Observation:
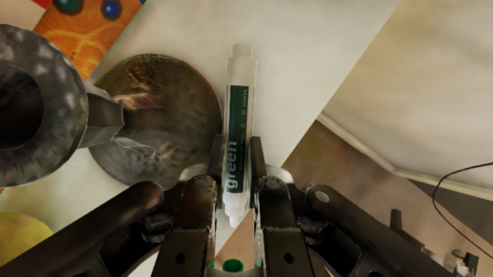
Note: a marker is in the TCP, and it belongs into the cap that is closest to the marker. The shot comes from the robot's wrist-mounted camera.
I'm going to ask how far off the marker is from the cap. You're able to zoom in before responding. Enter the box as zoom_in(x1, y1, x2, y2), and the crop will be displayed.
zoom_in(170, 147, 300, 277)
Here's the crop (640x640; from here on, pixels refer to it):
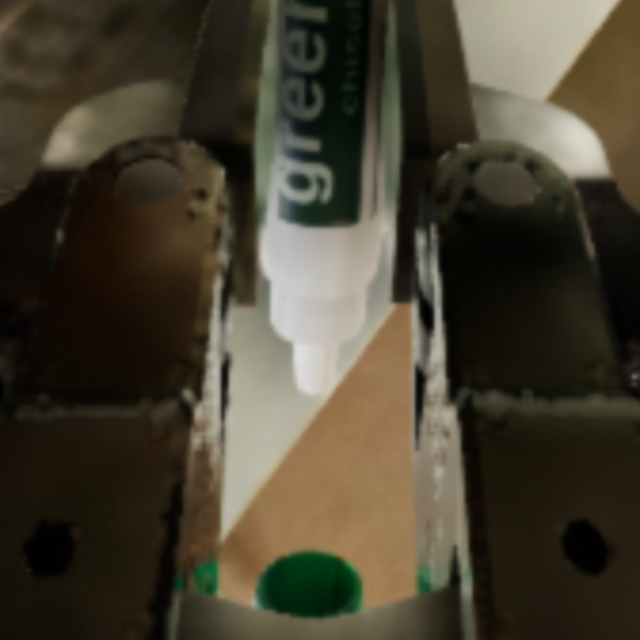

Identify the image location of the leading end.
[313, 394]

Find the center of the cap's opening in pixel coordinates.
[309, 584]

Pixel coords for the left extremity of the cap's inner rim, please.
[262, 584]

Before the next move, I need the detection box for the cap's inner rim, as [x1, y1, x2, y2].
[262, 553, 355, 618]

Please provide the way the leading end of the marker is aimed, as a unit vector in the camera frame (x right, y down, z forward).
[-0.06, 0.97, 0.24]

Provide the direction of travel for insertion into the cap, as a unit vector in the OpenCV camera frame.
[-0.04, 1.00, 0.04]

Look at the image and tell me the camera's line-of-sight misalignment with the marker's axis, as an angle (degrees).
51°

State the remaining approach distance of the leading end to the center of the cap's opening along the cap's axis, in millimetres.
27.3 mm

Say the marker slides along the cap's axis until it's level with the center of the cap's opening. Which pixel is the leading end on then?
[307, 584]

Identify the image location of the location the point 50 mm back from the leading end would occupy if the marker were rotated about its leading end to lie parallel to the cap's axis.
[326, 39]

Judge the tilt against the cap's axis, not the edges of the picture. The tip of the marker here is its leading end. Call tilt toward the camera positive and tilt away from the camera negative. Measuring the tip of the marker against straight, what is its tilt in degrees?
-12°

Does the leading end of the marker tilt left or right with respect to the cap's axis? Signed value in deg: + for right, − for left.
-1

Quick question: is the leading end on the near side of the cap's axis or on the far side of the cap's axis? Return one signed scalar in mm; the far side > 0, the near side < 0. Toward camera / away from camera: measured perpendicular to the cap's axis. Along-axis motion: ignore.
0.0
